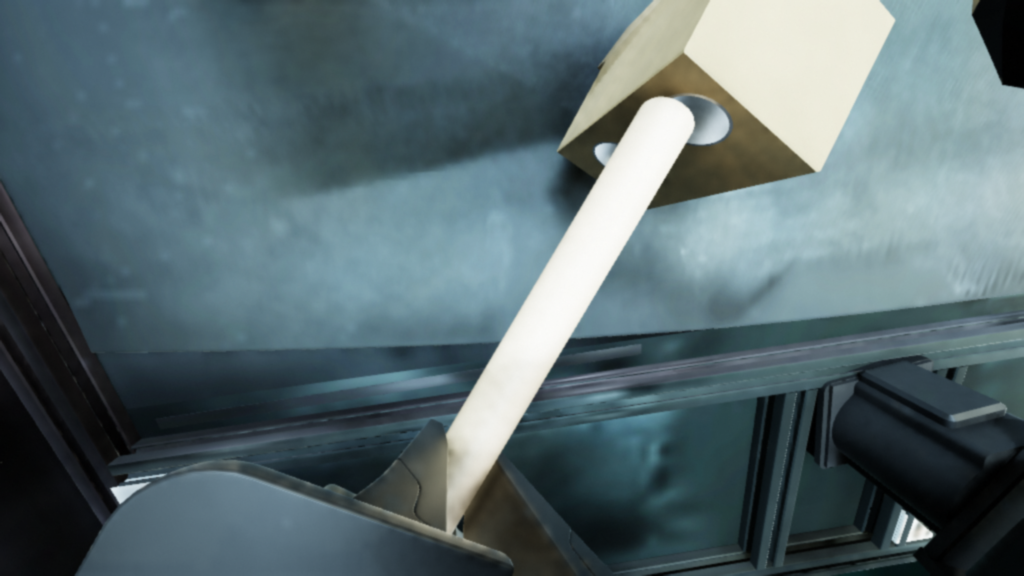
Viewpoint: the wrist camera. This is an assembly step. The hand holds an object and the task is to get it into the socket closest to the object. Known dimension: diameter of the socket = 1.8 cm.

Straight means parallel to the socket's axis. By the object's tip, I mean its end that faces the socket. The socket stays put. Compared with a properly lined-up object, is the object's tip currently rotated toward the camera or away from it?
The tip is rotated 3.9° toward the camera.
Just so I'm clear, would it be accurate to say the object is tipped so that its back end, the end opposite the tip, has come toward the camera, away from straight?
No
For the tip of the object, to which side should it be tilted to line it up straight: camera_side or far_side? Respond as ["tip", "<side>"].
["tip", "far_side"]
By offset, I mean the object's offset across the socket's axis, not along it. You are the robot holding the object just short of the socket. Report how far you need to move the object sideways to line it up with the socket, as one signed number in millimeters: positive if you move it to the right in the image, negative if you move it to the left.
+6.1 mm
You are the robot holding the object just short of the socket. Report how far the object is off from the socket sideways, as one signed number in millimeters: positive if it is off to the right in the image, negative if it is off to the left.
-6.1 mm
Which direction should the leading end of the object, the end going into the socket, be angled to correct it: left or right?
left
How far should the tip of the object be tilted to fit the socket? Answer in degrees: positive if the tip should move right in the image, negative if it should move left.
-2.3°
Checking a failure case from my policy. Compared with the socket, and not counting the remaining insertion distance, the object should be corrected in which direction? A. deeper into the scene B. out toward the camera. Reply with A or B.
A
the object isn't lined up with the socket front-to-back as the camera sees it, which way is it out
forward, toward the camera
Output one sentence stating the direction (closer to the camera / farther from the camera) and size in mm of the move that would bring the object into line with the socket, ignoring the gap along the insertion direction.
Move it 2.5 mm farther from the camera.
